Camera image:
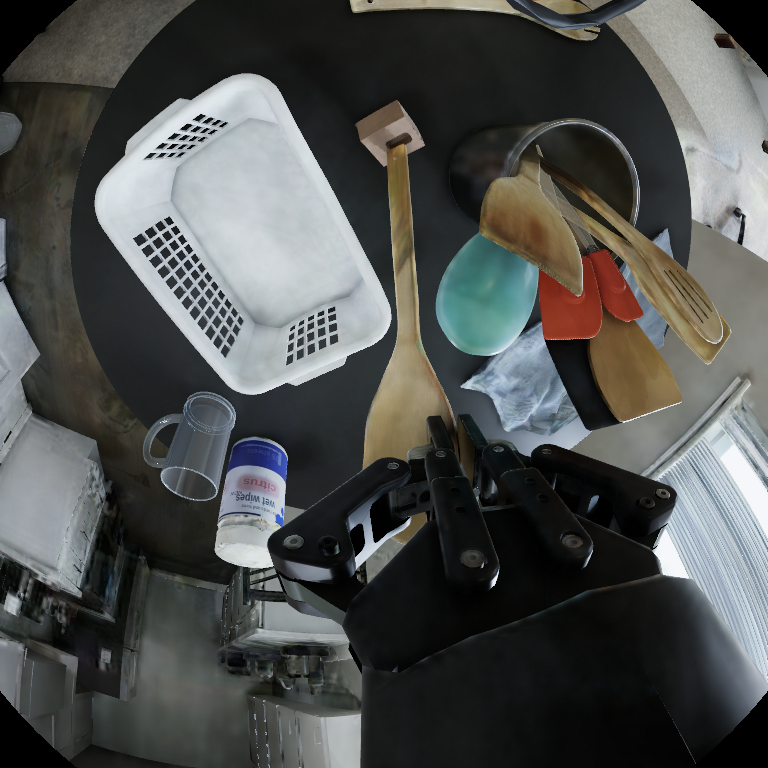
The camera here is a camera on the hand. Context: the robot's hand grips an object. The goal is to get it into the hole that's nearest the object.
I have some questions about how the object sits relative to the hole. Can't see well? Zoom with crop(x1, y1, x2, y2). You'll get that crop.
crop(350, 120, 450, 220)
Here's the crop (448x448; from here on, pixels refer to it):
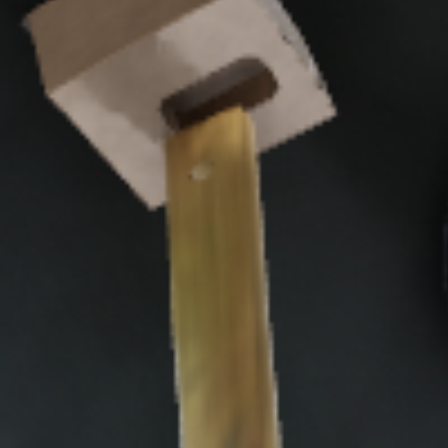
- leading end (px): (207, 129)

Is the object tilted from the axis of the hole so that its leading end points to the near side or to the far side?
far side

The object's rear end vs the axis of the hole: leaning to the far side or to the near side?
near side
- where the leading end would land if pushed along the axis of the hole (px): (206, 124)
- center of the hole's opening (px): (219, 97)
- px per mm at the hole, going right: 5.0

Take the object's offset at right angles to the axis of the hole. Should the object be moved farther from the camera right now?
No
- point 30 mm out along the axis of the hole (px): (248, 178)
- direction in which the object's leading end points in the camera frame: [-0.01, -0.96, 0.29]

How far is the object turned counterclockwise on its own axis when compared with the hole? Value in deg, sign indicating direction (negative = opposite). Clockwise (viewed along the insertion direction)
0.3
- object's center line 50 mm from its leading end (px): (217, 273)

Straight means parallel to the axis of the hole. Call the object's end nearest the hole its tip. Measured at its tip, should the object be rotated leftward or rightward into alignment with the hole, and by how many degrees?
Leftward, 7.7°

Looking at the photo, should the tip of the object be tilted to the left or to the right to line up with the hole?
To the left.
